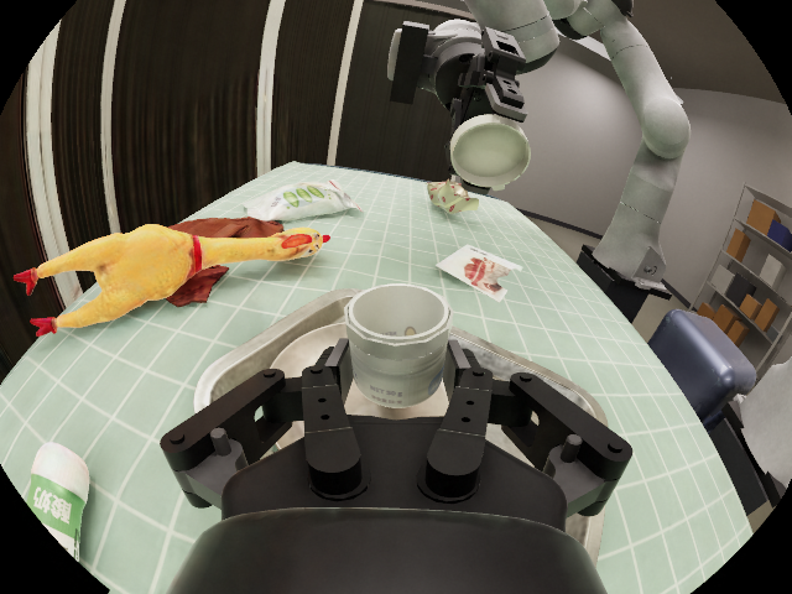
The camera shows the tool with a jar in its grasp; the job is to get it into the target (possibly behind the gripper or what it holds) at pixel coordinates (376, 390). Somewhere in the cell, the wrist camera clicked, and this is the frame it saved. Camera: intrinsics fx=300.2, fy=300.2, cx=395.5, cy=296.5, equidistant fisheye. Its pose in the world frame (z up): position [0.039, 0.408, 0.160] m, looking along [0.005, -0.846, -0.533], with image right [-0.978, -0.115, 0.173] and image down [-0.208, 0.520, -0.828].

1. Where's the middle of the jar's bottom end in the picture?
(397, 377)
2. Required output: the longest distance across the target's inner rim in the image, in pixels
217
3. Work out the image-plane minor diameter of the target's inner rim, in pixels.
169
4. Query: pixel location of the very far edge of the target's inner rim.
(393, 326)
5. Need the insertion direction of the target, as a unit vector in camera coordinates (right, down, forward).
[-0.17, 0.83, 0.53]
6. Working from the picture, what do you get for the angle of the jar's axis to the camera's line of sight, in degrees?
43
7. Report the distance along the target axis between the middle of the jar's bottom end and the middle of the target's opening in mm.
22.3 mm
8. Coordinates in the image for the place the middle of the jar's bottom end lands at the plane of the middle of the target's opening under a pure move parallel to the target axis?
(391, 401)
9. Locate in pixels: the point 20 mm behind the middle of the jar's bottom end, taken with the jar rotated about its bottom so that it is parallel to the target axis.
(404, 351)
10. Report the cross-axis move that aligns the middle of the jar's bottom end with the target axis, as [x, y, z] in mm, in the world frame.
[10.0, -5.9, 0.0]
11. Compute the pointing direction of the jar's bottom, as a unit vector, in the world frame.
[-0.17, 0.01, -0.99]
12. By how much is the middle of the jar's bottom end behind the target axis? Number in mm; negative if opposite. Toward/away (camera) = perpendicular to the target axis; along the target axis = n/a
-5.5
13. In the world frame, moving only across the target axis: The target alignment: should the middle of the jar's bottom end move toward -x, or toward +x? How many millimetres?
10.0 mm +x
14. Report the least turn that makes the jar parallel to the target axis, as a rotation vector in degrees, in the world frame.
[0, -10, 0]
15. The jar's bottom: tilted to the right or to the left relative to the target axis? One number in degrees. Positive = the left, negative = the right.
-10
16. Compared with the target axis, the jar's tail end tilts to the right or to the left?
Left
